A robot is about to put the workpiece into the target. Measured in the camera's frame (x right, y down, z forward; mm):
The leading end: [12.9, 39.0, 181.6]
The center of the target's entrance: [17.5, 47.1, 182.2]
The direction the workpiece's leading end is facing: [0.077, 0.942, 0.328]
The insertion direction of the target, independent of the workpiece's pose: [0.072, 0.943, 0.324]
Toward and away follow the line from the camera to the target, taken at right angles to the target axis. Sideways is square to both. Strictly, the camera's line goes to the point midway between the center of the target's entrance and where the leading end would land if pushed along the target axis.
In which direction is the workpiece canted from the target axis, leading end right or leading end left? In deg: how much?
0°
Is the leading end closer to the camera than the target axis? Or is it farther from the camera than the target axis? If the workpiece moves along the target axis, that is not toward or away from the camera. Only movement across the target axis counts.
farther
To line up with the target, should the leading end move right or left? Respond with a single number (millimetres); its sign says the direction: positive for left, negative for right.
-4
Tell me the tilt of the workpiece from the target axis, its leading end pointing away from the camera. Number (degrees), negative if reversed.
0
